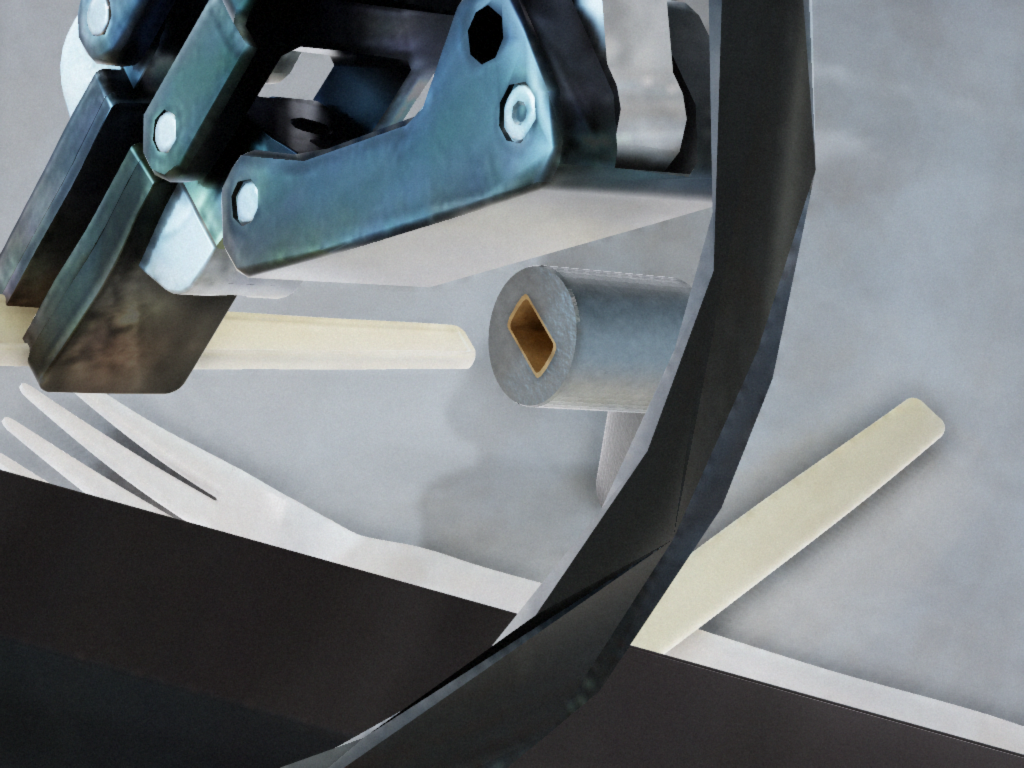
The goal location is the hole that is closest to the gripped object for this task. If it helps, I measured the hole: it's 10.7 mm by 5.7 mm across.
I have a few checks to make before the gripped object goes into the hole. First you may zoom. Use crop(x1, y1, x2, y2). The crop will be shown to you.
crop(240, 270, 560, 590)
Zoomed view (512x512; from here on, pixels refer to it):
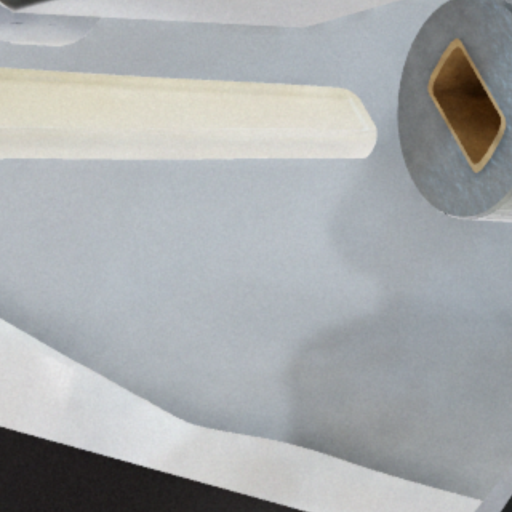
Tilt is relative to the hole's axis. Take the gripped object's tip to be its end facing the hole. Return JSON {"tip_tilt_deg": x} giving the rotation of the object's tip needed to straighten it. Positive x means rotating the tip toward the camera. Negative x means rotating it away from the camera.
{"tip_tilt_deg": 2}
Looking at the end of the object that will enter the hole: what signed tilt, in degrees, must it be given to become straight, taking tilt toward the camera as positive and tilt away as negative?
2°
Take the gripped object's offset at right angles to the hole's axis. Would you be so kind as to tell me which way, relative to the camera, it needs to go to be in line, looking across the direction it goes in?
Away from the camera
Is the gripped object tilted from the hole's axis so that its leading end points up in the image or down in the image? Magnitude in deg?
1 degree up
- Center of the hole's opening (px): (466, 105)
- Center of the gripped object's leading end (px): (363, 123)
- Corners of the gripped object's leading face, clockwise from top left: (353, 86), (386, 141), (373, 161), (340, 105)
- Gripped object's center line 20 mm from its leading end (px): (186, 115)
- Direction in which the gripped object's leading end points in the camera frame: [0.76, 0.03, 0.65]
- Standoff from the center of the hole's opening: 14.4 mm
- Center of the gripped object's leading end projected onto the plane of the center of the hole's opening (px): (487, 132)
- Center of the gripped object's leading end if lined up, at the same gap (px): (343, 96)
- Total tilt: 2 degrees
